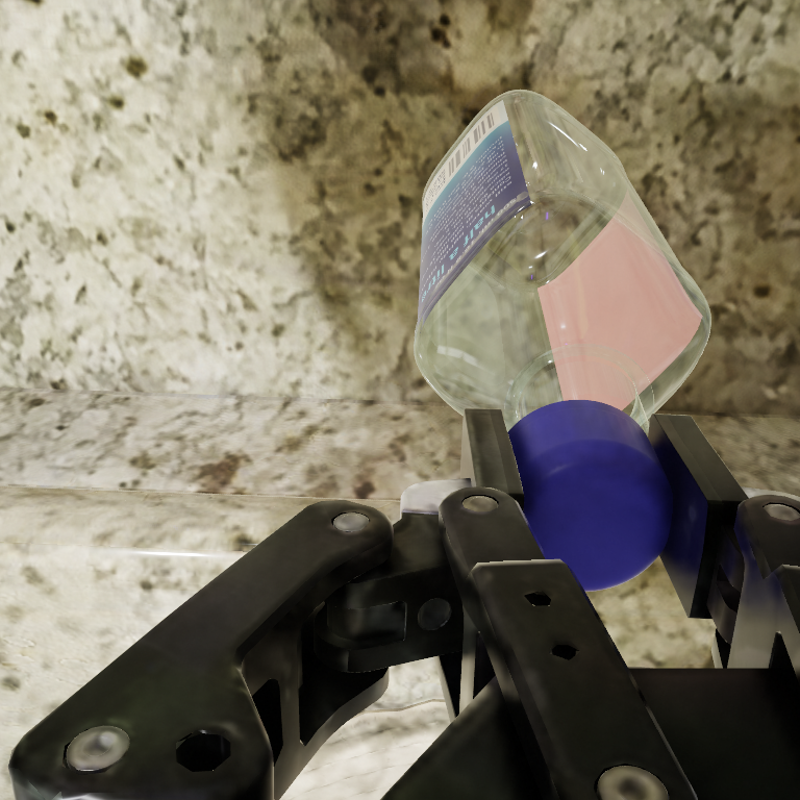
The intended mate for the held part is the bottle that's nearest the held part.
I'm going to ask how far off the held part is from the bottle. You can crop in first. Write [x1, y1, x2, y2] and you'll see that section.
[400, 320, 670, 590]
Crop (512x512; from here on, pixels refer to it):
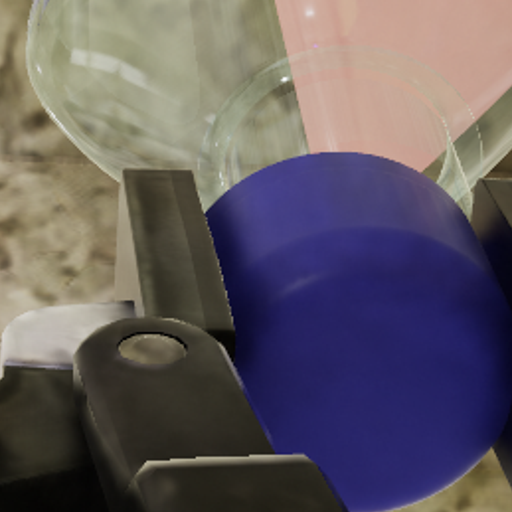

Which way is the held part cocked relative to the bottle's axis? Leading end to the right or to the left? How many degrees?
left, 3°

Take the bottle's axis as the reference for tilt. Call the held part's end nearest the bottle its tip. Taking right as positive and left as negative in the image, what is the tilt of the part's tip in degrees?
-3°

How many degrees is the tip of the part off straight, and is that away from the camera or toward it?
6°, away from the camera
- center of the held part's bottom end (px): [327, 289]
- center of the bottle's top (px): [357, 244]
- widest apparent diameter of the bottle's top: 248 px
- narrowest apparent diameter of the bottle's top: 199 px
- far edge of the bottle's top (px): [379, 338]
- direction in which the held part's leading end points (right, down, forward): [0.02, -0.41, 0.91]
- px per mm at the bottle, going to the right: 9.7
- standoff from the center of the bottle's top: 7.3 mm
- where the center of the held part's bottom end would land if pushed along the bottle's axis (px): [318, 248]
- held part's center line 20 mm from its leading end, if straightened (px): [355, 418]
